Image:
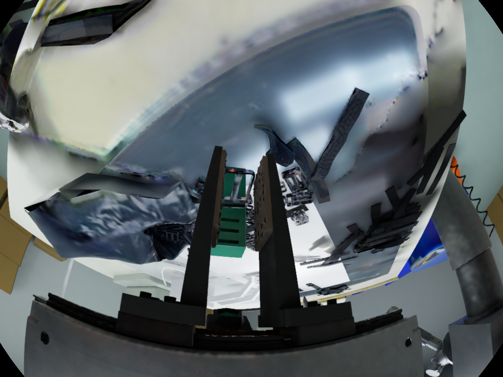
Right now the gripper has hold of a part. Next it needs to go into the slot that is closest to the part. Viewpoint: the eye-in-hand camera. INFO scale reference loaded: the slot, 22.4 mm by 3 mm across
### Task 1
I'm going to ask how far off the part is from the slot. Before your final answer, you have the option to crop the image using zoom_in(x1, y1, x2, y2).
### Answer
zoom_in(190, 140, 290, 240)
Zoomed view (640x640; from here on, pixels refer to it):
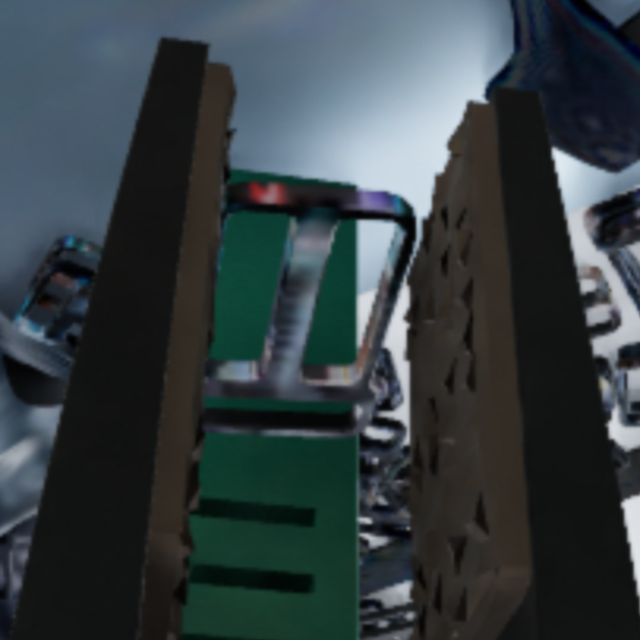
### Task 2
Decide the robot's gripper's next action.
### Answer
Twist the part 4.9° clockwise, as seen from its rear end. Move the part 1 mm left. Then slide it straight in.
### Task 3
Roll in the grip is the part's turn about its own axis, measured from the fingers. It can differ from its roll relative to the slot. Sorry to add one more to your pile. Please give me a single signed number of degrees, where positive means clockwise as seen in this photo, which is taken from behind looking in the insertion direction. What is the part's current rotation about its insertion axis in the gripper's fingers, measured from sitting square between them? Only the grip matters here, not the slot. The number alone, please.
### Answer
-5.1
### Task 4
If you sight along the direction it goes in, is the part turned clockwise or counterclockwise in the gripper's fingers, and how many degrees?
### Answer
Counterclockwise, 5.1 degrees
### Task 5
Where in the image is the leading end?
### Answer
[267, 428]
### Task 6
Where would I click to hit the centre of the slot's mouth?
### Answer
[229, 576]
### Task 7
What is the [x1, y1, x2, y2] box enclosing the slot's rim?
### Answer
[142, 558, 314, 594]
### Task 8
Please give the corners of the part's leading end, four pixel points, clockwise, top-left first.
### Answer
[170, 415], [360, 423], [362, 440], [170, 433]
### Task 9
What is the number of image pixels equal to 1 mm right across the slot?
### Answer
7.7
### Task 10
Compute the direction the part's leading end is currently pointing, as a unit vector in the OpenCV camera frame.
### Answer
[-0.20, 0.65, 0.73]
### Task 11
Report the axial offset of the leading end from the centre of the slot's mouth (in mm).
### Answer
34 mm
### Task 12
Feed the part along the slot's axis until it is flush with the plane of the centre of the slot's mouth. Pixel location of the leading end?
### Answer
[236, 575]
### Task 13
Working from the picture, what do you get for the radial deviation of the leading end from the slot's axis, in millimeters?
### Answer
1 mm
